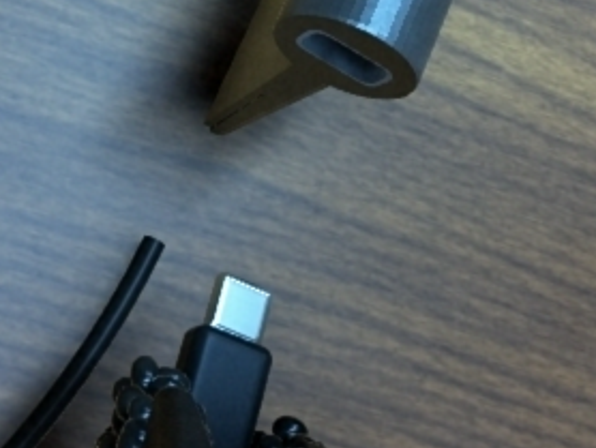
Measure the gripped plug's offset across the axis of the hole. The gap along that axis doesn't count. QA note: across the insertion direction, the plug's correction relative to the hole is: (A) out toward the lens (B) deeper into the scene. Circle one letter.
A
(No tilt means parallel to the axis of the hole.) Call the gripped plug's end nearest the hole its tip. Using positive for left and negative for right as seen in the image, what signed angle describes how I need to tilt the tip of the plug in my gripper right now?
-8°
